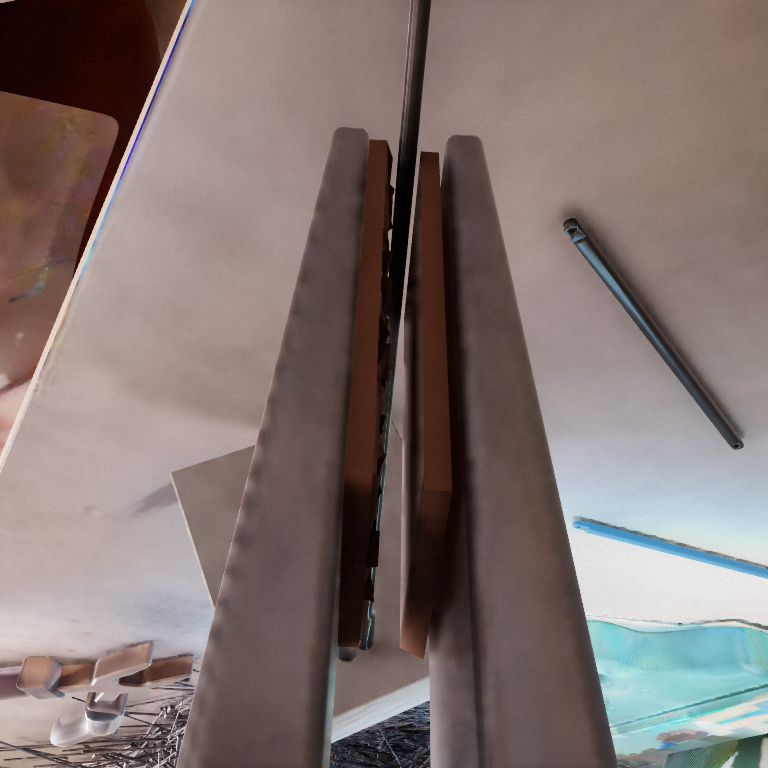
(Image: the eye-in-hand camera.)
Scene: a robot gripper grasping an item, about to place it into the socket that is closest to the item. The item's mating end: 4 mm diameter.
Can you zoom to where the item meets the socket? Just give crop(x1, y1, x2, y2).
crop(310, 600, 410, 700)
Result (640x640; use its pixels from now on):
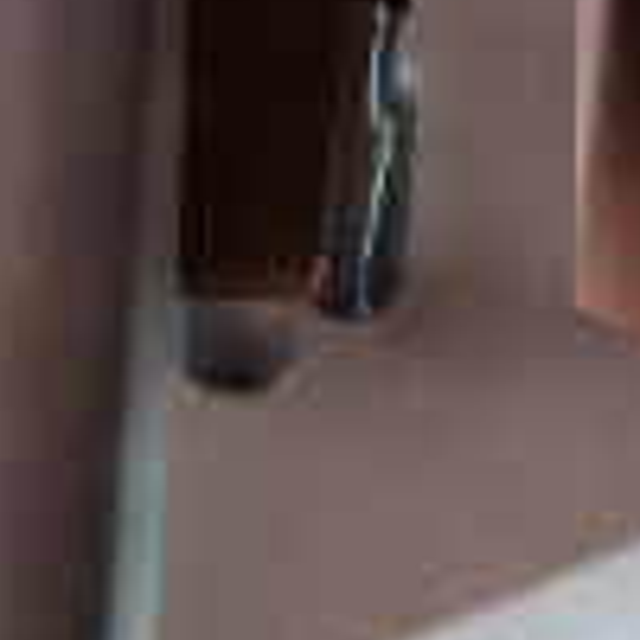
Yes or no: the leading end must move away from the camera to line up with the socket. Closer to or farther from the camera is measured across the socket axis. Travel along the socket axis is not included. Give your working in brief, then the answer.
Leading end at (345, 285), socket at (233, 321)
Gap along the axis ≈ 0.0 mm
Pushed straight in, it lands at (345, 285)
Its miss has a component of 48.5 px away from the camera
Scale that way ≈ 30.93 px/mm
Offset = 48.5 / 30.93 = 1.6 mm
Answer: no
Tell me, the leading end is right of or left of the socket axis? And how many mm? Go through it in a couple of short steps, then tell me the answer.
Leading end at (345, 285), socket at (233, 321)
Gap along the axis ≈ 0.0 mm
Pushed straight in, it lands at (345, 285)
Its miss has a component of 106.7 px right
Scale that way ≈ 30.78 px/mm
Offset = 106.7 / 30.78 = 3.5 mm
Answer: right, 3.5 mm
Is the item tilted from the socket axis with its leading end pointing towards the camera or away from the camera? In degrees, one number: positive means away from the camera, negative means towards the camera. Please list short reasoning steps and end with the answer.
If it were straight, the item would be seen about 17° from end-on
It's seen about 26° from end-on
Its rear end leans 26 - 17 = 9° away from the camera, so its leading end points towards the camera
Answer: -9
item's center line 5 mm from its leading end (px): (351, 212)
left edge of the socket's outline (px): (162, 313)
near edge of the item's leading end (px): (339, 339)
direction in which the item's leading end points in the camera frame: [-0.06, 0.69, 0.72]
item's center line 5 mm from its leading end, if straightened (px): (352, 237)
